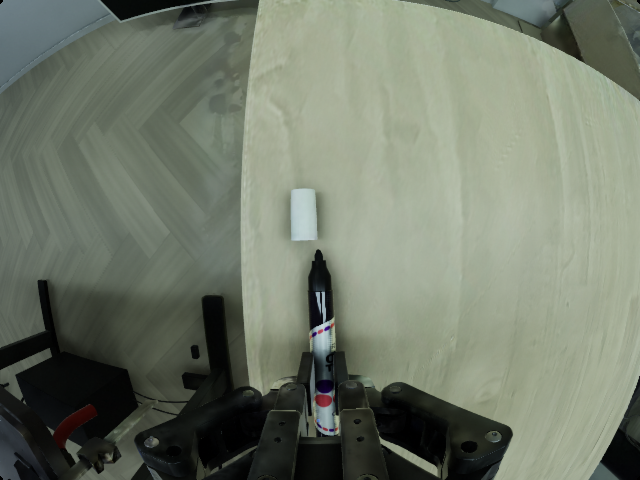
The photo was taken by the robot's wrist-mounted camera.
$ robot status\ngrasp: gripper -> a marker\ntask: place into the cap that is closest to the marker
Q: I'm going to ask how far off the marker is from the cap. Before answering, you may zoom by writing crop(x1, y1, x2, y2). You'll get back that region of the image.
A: crop(260, 220, 360, 320)
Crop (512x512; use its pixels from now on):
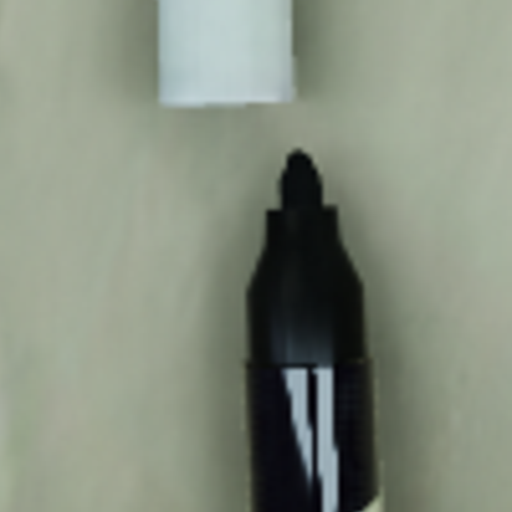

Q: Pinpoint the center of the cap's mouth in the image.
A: (227, 101)

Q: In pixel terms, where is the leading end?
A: (298, 149)

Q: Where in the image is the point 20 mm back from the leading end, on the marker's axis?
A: (306, 329)

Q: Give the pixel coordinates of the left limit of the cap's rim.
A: (162, 103)

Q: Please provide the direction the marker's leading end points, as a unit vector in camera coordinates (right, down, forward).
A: [-0.05, -1.00, 0.07]

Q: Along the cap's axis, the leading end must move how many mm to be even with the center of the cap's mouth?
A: 5.5 mm

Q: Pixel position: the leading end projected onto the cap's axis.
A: (228, 153)

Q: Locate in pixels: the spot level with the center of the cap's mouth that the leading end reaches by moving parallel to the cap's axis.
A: (297, 99)

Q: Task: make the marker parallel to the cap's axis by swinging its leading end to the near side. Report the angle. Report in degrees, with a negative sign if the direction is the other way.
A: 5
